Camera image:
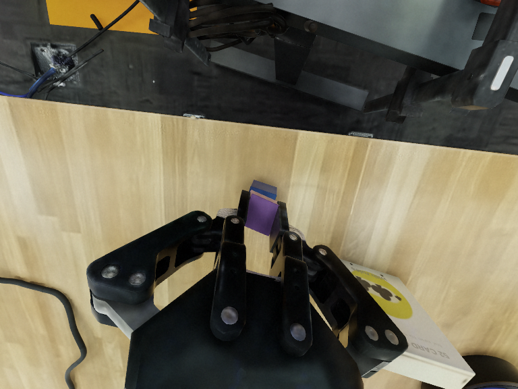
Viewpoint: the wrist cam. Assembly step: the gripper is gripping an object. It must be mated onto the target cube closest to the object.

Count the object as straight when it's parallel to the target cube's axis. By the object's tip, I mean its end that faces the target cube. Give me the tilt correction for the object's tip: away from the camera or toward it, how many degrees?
Toward the camera, 12.5°
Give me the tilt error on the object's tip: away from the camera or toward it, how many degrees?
Away from the camera, 12.5°
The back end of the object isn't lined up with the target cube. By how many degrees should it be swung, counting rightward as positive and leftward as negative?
-6.8°
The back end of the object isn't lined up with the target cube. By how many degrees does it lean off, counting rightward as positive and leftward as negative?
+6.8°
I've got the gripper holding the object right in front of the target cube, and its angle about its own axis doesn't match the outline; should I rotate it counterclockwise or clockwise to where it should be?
Rotate it 6.6° counterclockwise.
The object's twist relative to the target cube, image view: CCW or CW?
CW
